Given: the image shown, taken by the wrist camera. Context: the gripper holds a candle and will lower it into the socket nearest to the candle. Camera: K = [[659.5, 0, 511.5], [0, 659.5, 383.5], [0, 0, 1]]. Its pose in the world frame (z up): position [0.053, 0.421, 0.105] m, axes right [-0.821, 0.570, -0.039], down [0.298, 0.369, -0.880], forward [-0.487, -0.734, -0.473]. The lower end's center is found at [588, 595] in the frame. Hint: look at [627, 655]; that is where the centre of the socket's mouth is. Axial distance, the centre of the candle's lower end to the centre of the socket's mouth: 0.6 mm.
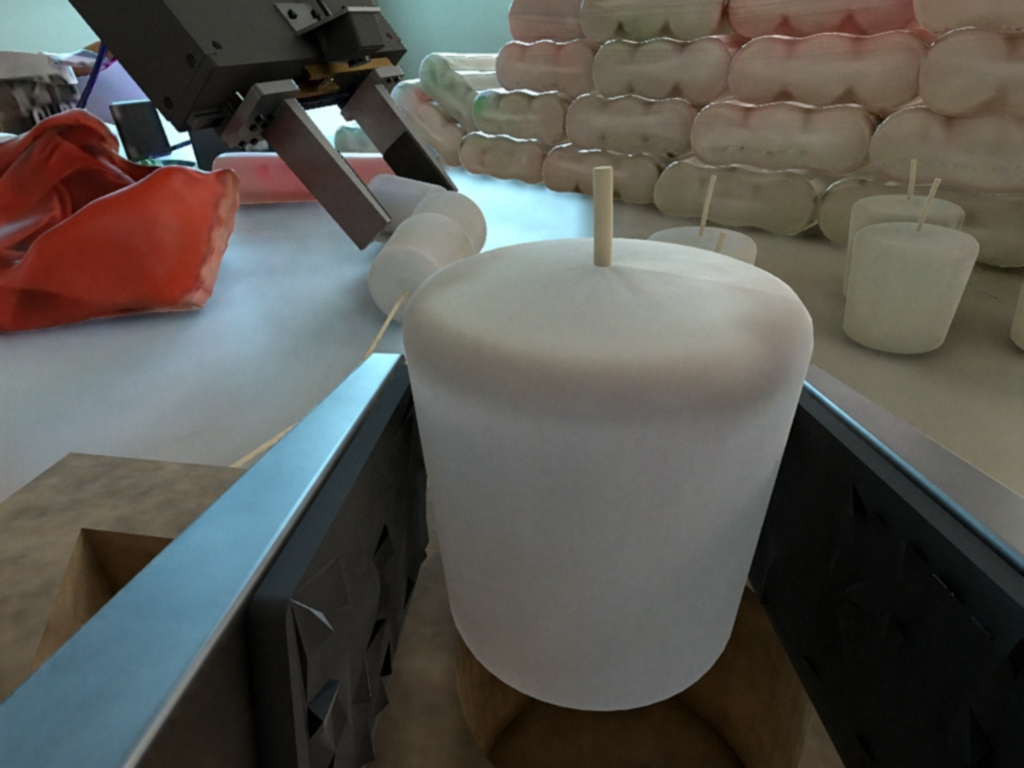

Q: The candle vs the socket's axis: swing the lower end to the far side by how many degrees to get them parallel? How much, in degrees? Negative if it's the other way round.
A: 0.8

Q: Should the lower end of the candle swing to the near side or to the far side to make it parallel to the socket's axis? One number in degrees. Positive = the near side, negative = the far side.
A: -0.8

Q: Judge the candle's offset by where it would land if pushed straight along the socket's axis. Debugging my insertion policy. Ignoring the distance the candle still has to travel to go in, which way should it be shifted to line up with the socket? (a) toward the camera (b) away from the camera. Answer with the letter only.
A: a

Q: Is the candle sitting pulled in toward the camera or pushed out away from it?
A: Pushed out away from the camera, 7.8 mm.

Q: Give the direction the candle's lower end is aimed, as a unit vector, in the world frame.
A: [0.02, 0.00, -1.00]

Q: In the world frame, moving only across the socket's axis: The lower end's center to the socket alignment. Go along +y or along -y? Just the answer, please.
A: +y

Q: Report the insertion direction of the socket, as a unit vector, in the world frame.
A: [0.00, 0.00, -1.00]

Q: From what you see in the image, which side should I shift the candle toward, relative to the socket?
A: The right

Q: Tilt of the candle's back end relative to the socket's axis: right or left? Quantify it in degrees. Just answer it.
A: 1.0 deg right
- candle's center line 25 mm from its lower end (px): [595, 419]
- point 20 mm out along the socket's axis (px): [635, 514]
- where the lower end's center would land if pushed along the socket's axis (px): [588, 598]
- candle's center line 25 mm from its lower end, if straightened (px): [591, 420]
